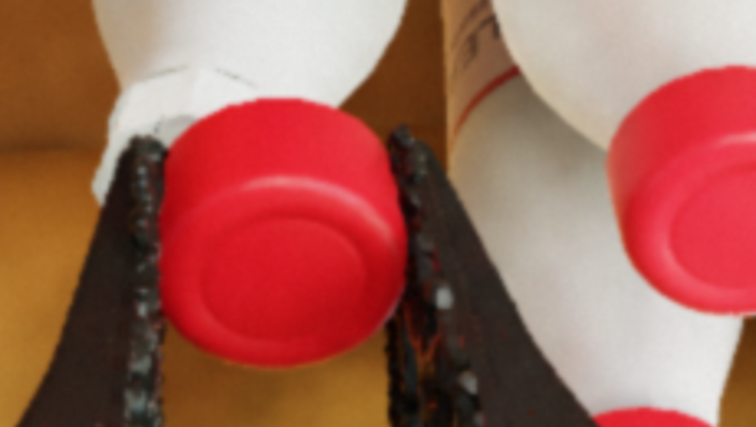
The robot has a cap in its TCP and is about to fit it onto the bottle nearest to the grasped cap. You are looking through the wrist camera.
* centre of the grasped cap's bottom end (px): (274, 199)
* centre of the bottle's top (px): (187, 195)
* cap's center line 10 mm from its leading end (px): (279, 256)
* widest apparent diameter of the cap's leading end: 248 px
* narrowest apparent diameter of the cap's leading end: 193 px
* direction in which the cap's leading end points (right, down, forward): [-0.07, -0.54, 0.84]
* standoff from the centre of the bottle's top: 3 mm
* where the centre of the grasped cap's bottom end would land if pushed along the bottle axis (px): (276, 183)

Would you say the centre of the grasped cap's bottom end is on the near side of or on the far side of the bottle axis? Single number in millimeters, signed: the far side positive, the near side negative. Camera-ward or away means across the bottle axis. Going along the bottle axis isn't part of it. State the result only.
-5

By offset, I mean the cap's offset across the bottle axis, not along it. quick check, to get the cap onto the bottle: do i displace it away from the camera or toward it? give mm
away from the camera, 5 mm

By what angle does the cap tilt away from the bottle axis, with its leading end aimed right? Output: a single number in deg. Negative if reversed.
-10

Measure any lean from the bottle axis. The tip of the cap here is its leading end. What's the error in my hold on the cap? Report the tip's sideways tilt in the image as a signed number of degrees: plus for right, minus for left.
-10°

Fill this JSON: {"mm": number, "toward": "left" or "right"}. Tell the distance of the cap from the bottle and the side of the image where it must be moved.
{"mm": 10, "toward": "left"}

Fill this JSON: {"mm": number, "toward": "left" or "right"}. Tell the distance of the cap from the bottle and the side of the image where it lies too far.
{"mm": 10, "toward": "right"}
